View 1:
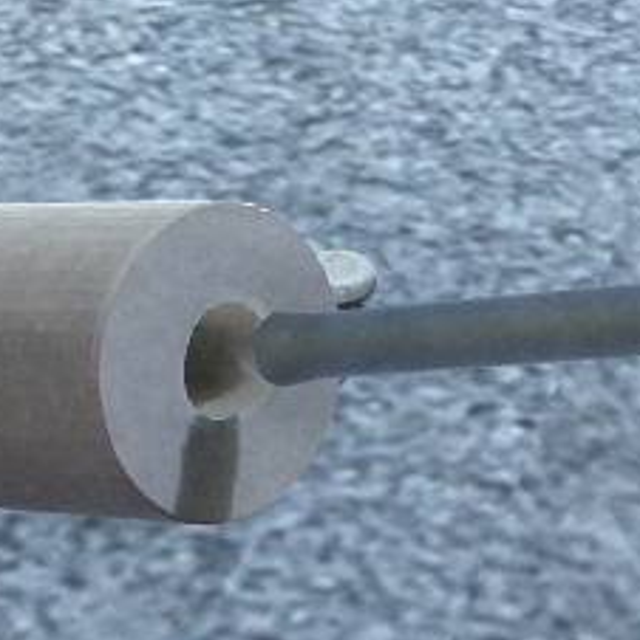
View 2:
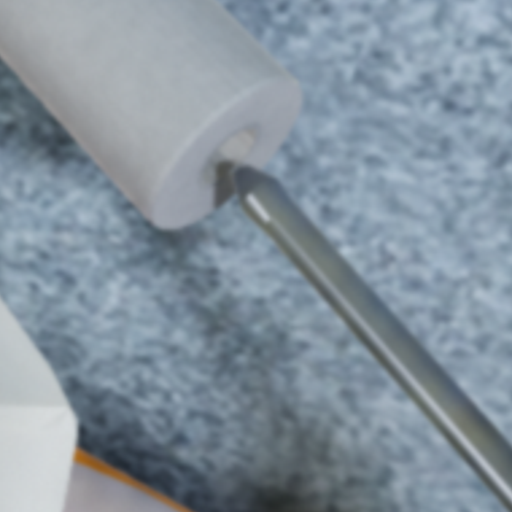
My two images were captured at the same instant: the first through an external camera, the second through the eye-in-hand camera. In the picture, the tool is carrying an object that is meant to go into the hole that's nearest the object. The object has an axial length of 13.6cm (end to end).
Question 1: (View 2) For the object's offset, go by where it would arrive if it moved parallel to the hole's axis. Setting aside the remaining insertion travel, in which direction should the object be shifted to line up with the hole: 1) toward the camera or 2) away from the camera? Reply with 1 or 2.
2
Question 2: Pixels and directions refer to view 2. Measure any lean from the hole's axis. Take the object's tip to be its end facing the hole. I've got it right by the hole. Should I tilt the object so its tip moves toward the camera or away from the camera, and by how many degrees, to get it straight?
Tip toward the camera, 5.3°
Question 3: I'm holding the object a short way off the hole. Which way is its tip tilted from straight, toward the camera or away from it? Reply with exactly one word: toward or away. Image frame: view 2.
away
